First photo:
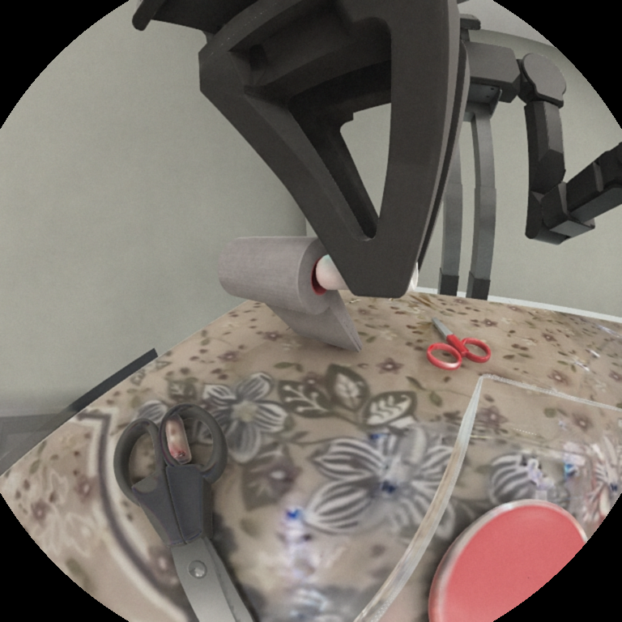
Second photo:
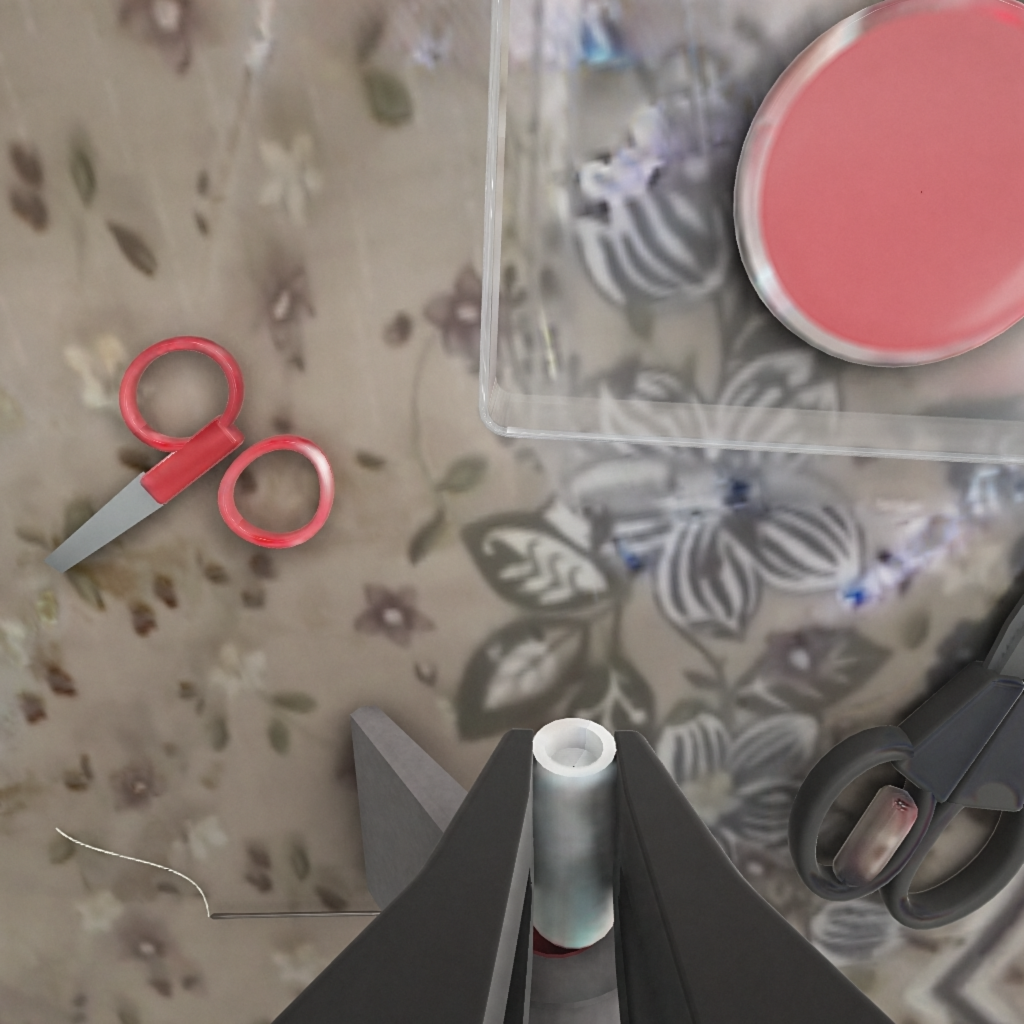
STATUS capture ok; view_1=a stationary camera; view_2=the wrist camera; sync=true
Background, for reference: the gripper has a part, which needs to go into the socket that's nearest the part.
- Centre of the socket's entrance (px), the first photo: (322, 276)
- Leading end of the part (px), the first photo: (324, 272)
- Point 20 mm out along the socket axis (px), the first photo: (380, 284)
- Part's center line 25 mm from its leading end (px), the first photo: (402, 272)
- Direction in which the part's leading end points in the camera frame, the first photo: [-0.80, -0.07, 0.59]
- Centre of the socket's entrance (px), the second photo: (555, 917)
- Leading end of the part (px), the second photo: (572, 916)
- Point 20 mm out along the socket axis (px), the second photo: (554, 790)
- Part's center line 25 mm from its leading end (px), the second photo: (573, 768)
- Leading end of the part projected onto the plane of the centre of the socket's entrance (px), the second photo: (571, 930)
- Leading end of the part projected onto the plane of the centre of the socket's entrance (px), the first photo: (318, 271)
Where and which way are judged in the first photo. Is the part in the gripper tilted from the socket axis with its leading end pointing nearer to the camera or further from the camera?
Further
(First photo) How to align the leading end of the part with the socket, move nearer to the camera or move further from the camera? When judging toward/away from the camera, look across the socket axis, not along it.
Further
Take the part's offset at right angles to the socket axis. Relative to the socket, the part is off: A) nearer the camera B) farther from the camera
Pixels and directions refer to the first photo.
A
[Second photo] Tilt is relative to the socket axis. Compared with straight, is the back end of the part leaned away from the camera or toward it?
Toward the camera
